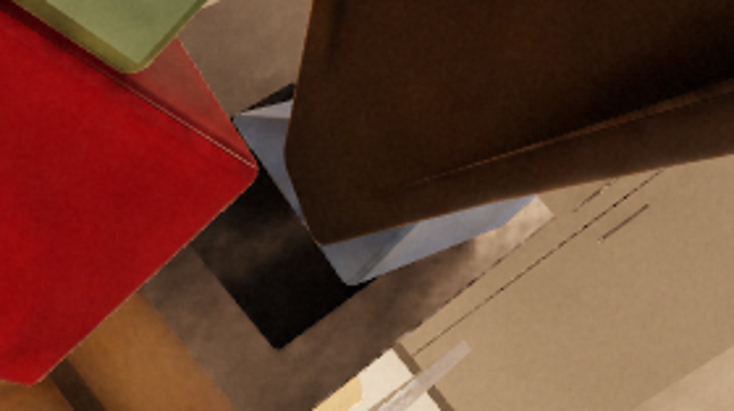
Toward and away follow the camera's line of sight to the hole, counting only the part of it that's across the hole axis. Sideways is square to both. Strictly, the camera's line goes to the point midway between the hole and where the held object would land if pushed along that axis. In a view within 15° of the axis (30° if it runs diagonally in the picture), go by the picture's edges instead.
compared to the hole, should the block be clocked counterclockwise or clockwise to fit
counterclockwise
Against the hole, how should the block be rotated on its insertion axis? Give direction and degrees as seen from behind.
Anticlockwise 10.2°
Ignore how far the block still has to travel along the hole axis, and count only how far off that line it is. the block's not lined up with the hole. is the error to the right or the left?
to the right
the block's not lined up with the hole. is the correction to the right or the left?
to the left
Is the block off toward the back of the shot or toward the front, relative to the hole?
Toward the back
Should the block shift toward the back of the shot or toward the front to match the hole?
Toward the front
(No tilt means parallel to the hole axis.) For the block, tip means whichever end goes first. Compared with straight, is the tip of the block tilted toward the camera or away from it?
The tip is tilted 8.4° toward the camera.
